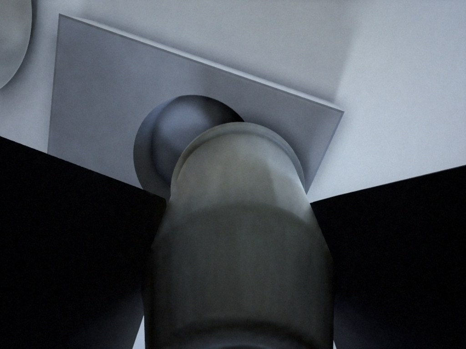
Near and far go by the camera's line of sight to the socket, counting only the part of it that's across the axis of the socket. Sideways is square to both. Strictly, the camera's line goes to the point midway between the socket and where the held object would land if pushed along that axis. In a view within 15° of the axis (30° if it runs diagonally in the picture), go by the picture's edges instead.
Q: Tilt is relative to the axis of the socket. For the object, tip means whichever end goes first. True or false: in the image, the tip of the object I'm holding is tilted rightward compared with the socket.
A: False
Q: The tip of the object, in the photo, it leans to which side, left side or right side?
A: left
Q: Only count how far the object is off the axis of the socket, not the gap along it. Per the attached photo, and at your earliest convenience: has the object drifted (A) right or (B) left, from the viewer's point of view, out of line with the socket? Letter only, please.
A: A
